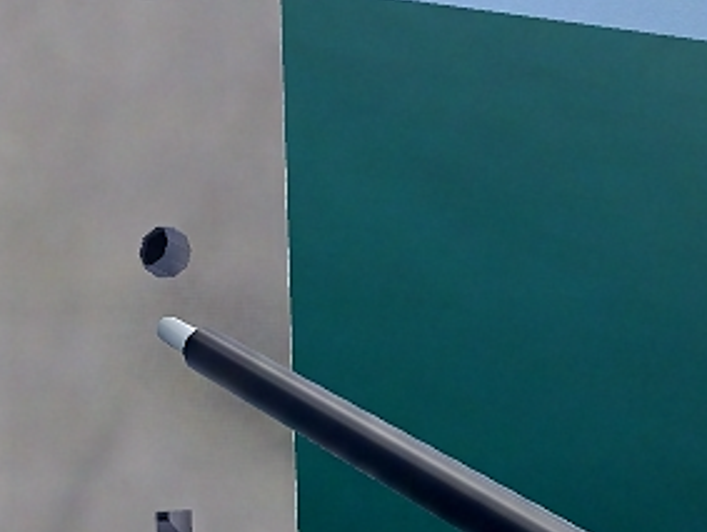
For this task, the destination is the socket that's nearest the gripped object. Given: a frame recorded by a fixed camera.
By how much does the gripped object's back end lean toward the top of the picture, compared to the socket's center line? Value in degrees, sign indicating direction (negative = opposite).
-5

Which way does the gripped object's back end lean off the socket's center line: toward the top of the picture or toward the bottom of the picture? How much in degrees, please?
down, 5°

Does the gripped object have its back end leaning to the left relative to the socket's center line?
no

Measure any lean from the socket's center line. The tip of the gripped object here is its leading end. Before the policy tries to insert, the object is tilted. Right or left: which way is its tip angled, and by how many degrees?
Left, 9 degrees

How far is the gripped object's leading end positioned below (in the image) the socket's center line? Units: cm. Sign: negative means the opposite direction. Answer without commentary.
0.7
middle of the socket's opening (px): [165, 252]
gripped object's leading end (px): [168, 329]
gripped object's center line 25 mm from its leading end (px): [265, 385]
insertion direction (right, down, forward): [-0.10, 0.01, 1.00]
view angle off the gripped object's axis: 22°

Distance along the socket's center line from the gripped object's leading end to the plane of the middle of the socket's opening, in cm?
Hard to tell when looking along the axis: about 0 to 1.7 cm. A look from the side would help.
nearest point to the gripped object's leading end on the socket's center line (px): [170, 254]
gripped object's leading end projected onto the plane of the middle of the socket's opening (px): [163, 326]
